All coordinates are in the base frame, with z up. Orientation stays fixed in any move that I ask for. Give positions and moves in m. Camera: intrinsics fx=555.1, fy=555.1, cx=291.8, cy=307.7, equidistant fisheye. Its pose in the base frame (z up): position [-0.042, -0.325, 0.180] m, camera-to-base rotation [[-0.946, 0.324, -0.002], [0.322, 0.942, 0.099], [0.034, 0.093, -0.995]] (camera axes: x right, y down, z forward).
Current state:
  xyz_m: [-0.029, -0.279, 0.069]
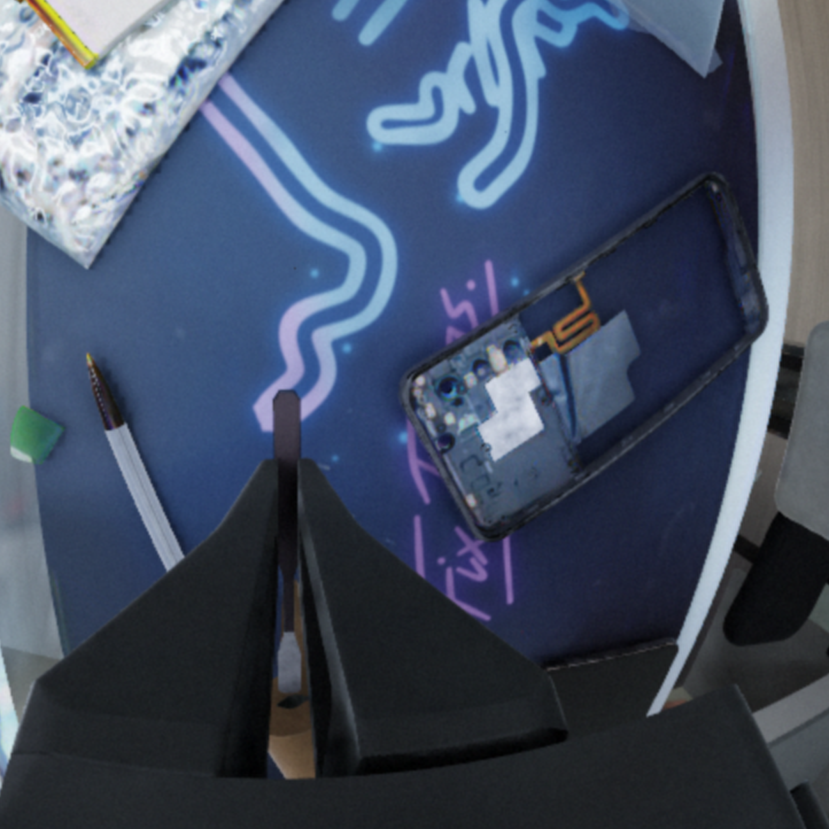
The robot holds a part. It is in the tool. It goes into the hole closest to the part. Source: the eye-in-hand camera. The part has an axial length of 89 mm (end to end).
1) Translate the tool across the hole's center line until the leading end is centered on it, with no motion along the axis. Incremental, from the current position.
[0.000, 0.000, 0.002]
